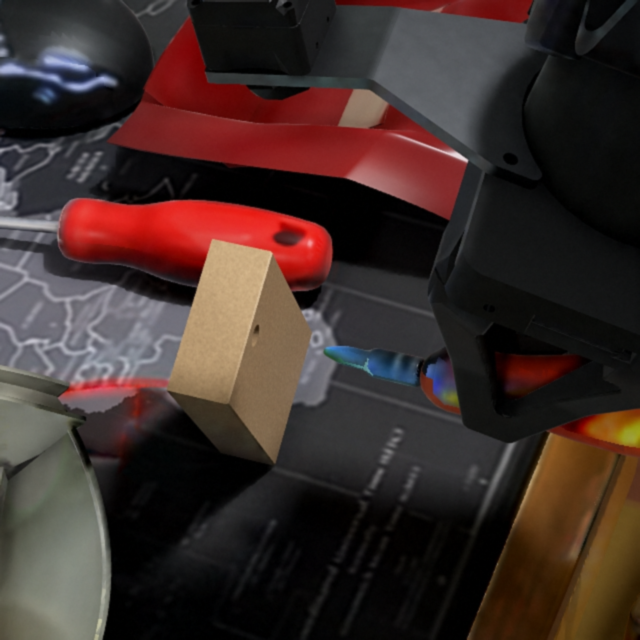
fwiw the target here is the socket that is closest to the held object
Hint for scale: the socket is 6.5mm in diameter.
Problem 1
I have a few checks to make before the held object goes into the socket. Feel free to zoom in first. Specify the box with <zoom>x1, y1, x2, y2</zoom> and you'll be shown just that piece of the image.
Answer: <zoom>180, 220, 430, 470</zoom>
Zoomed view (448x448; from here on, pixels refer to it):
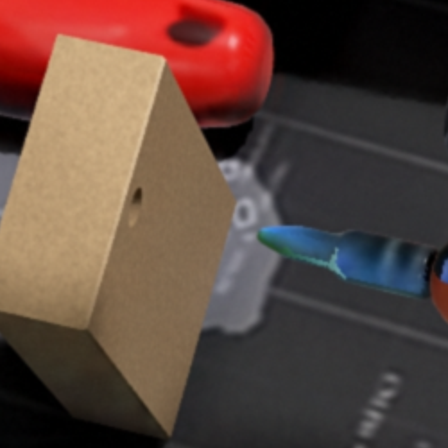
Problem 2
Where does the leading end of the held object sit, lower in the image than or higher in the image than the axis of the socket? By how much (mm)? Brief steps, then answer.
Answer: Leading end at (257, 234), socket at (135, 207)
Gap along the axis ≈ 20.3 mm
Pushed straight in, it lands at (134, 207)
Its miss has a component of 0.3 px toward the bottom of the picture
Scale that way ≈ 6.36 px/mm
Offset = 0.3 / 6.36 = 0.0 mm
So: 0.0 mm
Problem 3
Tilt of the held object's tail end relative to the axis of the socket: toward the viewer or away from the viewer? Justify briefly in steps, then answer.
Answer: Leading end at (257, 234)
20 mm back along its center line: (379, 255)
If it were straight, that would be at (381, 262)
The difference has a component of 2.6 px toward the viewer
At about 1.07 px/mm, that's 2.6 / 1.07 = 2.4 mm
Its tail end leans asin(2.4 / 20) = 7° that way, so its leading end points away from the viewer
So: Toward
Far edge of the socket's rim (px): (140, 208)
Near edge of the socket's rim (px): (130, 206)
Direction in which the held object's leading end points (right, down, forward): [-0.93, -0.15, 0.33]
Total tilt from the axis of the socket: 8 degrees
